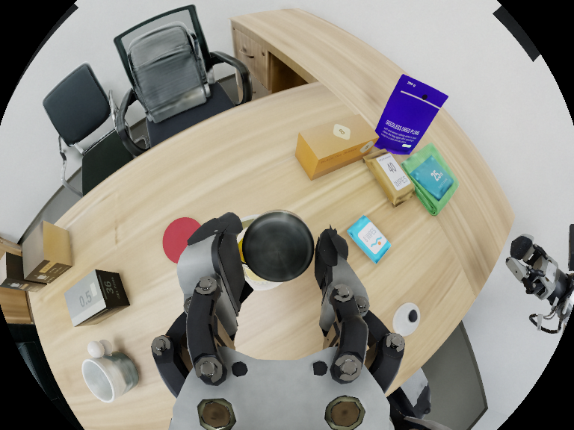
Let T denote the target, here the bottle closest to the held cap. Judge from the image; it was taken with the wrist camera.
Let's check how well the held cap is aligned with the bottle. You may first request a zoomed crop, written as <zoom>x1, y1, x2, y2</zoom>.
<zoom>180, 180, 360, 360</zoom>
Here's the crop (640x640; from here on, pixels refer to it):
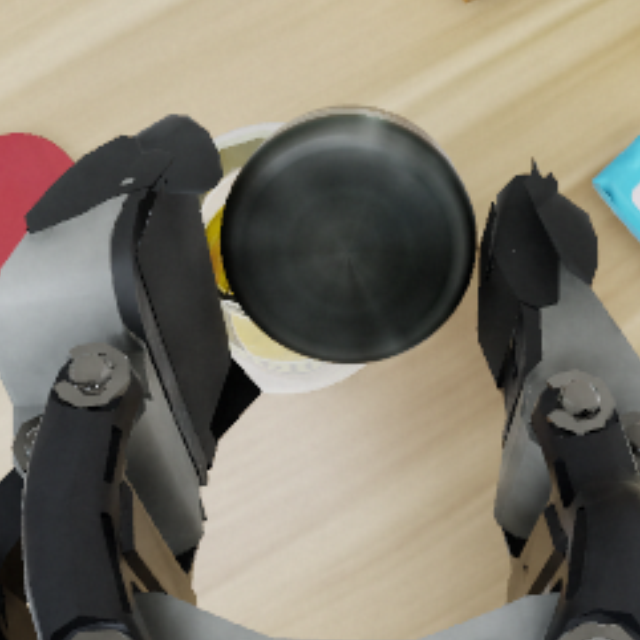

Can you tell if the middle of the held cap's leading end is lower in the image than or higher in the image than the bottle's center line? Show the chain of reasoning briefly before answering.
Lower end at [350, 220], bottle at [263, 217]
Gap along the axis ≈ 11.2 mm
Pushed straight on, it lands at [349, 231]
Its miss has a component of 12.4 px down in the image
Scale that way ≈ 5.08 px/mm
Offset = 12.4 / 5.08 = 2.4 mm
Final answer: lower

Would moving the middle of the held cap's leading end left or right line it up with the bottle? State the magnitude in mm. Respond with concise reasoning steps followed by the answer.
Lower end at [350, 220], bottle at [263, 217]
Gap along the axis ≈ 11.2 mm
Pushed straight on, it lands at [349, 231]
Its miss has a component of 85.8 px right
Scale that way ≈ 5.18 px/mm
Offset = 85.8 / 5.18 = 16.6 mm
Final answer: left, 16.6 mm

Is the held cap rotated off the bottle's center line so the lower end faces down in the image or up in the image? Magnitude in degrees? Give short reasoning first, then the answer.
Lower end at [350, 220]
10 mm back along its center line: [349, 235]
If it were straight, that would be at [351, 208]
The difference has a component of 25.4 px down in the image
At about 5.95 px/mm, that's 25.4 / 5.95 = 4.3 mm
Its rear end leans asin(4.3 / 10) = 25° that way, so its lower end points up in the image
Final answer: up, 25°

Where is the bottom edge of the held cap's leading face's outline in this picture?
[350, 328]

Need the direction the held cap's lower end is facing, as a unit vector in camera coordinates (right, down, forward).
[-0.01, -0.12, 0.99]

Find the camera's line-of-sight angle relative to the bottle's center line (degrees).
12°
